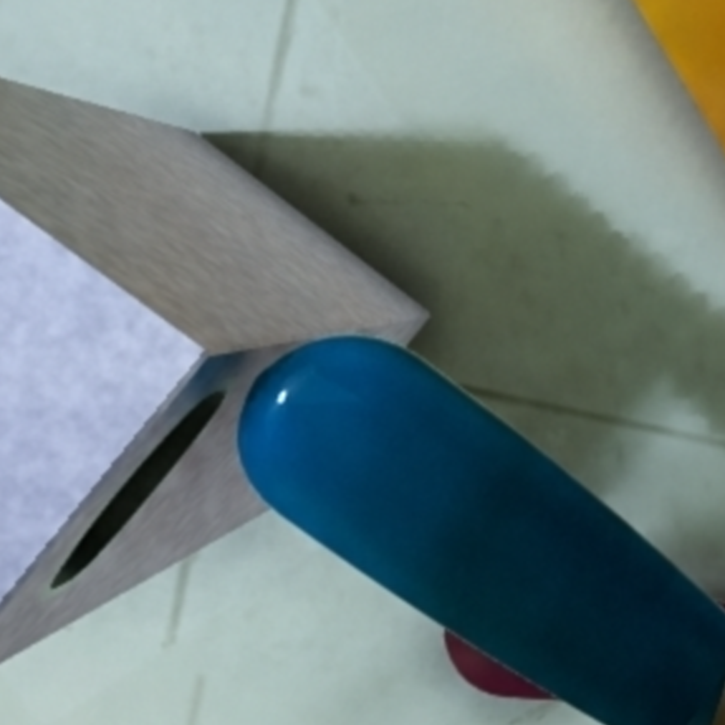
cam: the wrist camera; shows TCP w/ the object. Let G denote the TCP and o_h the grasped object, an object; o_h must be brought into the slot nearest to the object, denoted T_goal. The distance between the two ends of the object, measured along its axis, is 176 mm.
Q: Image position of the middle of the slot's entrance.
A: (139, 488)
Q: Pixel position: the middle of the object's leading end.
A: (262, 374)
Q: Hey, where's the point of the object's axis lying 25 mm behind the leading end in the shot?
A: (453, 515)
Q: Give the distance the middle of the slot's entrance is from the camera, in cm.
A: 14.3 cm
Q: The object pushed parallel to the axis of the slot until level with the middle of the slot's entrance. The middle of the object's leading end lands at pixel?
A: (242, 359)
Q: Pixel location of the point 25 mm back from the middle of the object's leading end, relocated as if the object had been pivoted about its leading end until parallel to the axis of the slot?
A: (453, 515)
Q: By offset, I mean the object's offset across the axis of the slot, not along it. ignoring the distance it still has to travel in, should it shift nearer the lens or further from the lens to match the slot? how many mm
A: further from the lens, 7 mm
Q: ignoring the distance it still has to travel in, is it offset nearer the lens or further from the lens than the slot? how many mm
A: nearer the lens, 7 mm
